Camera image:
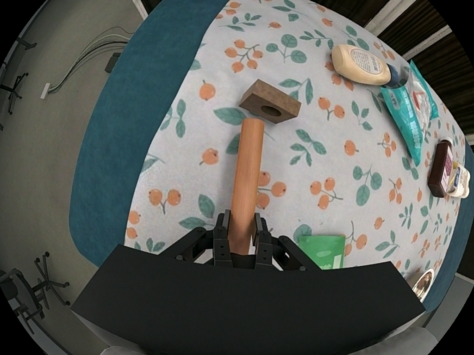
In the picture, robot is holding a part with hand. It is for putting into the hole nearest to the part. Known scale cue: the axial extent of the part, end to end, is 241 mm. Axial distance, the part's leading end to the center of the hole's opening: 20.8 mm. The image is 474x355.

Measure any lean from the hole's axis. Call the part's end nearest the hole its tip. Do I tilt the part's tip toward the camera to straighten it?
Yes.

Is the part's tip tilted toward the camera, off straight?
No.

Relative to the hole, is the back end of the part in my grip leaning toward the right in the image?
Yes

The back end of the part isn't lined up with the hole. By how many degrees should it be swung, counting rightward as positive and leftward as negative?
-13°

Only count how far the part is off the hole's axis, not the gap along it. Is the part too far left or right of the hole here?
left

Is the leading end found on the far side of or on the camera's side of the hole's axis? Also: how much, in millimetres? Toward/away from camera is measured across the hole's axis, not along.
Unclear from this view: somewhere between 13 mm to the camera's side and 1 mm to the far side. I'd look again from closer, or from another side.

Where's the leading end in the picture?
(253, 121)

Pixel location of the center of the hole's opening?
(270, 111)

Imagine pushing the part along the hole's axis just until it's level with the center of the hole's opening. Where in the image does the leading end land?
(259, 106)

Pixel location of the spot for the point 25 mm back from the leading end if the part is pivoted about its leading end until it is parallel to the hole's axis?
(246, 140)
